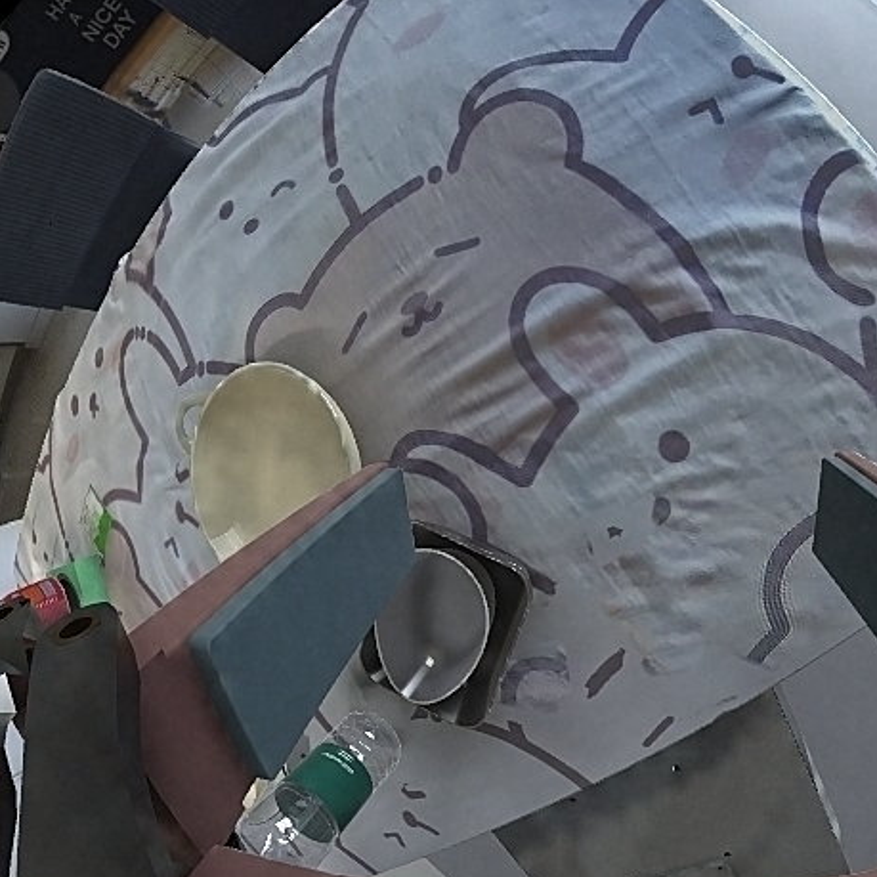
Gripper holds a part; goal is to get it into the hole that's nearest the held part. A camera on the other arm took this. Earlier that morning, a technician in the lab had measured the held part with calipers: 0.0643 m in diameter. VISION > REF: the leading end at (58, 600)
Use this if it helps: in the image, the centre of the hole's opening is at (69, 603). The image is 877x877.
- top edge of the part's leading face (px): (51, 576)
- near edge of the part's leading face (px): (66, 596)
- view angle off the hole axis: 67 degrees
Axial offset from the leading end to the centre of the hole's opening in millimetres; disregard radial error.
Can't tell exactly at this size: probably 0 to 35 mm. A closer look would help.
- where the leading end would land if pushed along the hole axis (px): (66, 597)
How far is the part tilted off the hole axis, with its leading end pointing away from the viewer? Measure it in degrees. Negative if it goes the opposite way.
+1
